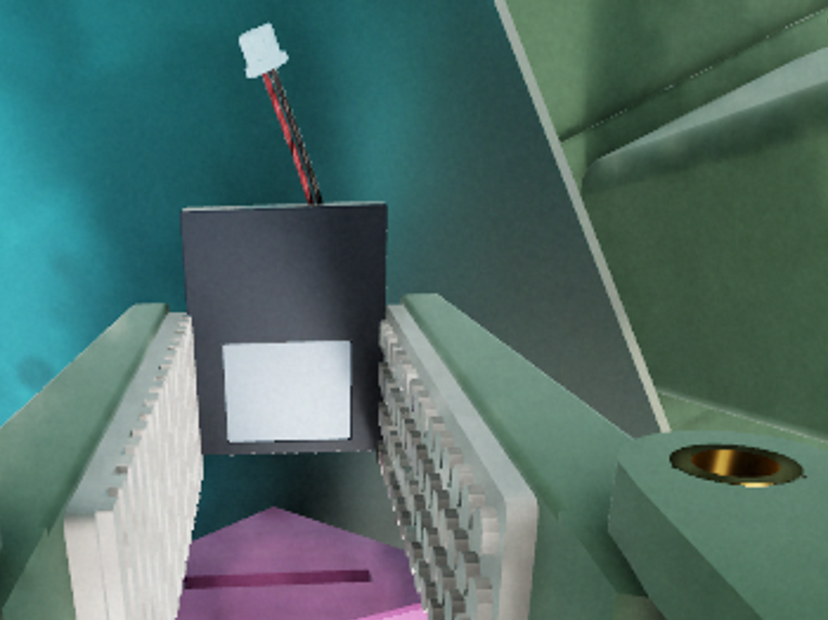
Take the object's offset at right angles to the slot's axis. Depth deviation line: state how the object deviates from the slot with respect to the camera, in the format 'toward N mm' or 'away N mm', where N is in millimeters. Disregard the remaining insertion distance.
away 3.3 mm
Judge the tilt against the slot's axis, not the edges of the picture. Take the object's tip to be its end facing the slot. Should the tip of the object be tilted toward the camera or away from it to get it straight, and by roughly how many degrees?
Toward the camera, 9°
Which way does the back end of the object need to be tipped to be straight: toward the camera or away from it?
The back end needs to be tipped away from the camera.
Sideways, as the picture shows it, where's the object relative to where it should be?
Too far right
